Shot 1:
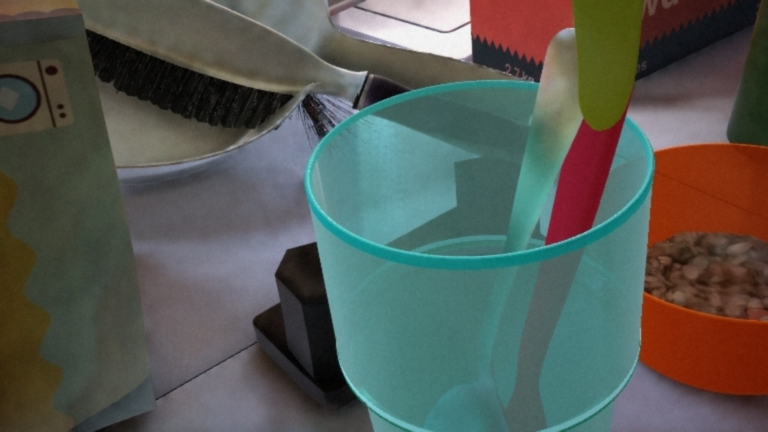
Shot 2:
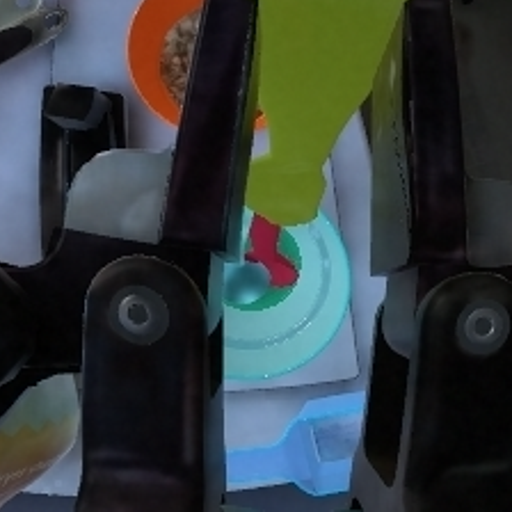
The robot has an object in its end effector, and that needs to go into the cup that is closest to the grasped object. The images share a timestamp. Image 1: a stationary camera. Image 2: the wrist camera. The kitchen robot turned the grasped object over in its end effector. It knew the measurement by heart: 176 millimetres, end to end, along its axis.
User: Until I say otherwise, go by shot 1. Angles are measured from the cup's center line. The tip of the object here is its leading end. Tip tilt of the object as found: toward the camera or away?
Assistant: As found, the tip is tilted 6° toward the camera.
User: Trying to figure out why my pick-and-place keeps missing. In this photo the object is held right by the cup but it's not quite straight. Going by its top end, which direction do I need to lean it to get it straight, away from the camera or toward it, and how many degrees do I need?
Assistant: Toward the camera, 6°
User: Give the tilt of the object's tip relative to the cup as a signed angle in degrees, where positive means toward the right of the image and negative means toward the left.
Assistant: -8°
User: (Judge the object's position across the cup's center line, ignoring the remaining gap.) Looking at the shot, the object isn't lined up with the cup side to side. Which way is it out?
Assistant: Right
